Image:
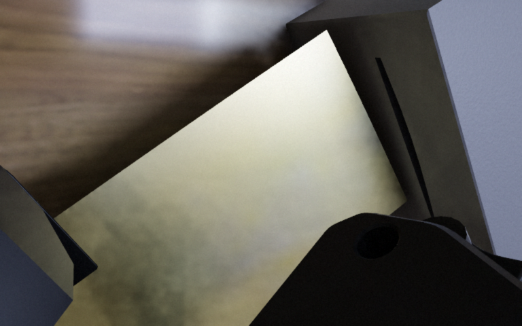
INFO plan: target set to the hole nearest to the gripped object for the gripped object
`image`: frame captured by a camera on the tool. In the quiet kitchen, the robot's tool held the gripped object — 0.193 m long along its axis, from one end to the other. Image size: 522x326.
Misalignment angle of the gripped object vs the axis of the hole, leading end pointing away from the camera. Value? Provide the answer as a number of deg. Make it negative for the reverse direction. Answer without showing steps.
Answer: -8
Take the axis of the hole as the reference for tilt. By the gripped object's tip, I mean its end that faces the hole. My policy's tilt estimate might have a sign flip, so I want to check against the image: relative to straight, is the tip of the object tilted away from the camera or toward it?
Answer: The tip is tilted toward the camera.
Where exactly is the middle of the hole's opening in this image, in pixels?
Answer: [414, 158]
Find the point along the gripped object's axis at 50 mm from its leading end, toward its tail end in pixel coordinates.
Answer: [267, 201]
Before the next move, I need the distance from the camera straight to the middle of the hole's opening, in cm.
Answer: 18.9 cm
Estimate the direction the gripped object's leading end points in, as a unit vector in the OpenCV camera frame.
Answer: [0.80, -0.59, 0.15]
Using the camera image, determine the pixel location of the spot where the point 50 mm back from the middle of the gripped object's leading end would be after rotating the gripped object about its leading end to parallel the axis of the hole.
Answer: [268, 196]
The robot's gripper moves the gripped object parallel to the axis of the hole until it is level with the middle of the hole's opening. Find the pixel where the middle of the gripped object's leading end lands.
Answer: [382, 115]
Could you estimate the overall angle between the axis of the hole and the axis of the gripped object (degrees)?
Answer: 8 degrees
